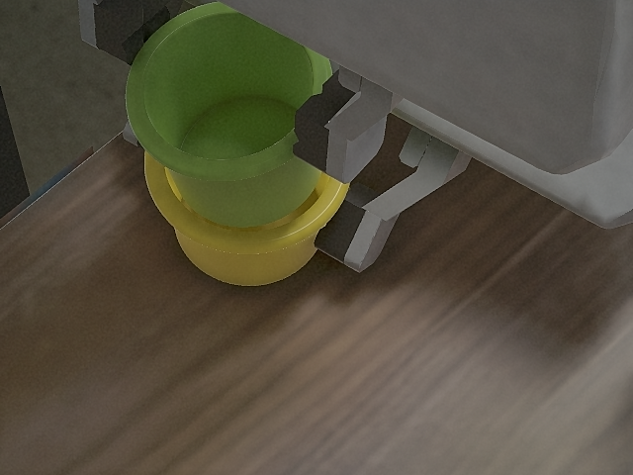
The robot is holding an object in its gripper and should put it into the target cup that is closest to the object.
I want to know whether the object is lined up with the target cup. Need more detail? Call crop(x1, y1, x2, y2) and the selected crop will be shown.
crop(20, 0, 360, 340)
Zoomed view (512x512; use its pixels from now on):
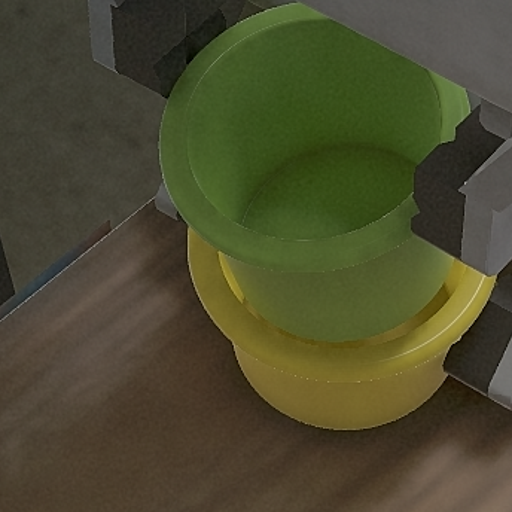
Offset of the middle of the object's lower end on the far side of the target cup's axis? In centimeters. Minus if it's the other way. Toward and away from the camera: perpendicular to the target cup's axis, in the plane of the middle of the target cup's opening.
-0.4
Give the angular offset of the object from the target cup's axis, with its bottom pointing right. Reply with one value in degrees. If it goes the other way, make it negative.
7
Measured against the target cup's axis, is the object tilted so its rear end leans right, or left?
Left
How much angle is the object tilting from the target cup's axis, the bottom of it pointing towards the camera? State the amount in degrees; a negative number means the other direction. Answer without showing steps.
1
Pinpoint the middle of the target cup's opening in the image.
(344, 234)
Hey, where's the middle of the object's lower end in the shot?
(343, 241)
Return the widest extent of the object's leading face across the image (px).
229 px
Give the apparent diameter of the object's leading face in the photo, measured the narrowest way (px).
196 px
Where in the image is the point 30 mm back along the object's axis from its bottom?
(319, 150)
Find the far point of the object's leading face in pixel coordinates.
(340, 144)
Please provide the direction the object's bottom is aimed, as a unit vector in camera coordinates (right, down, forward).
[0.10, 0.46, 0.88]
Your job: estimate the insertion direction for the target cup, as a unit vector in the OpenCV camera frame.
[-0.02, 0.45, 0.89]
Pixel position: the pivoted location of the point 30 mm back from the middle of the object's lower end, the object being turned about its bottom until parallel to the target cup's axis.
(340, 151)
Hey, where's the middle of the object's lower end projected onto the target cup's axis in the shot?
(343, 221)
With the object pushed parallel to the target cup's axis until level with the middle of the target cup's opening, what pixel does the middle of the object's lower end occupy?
(344, 254)
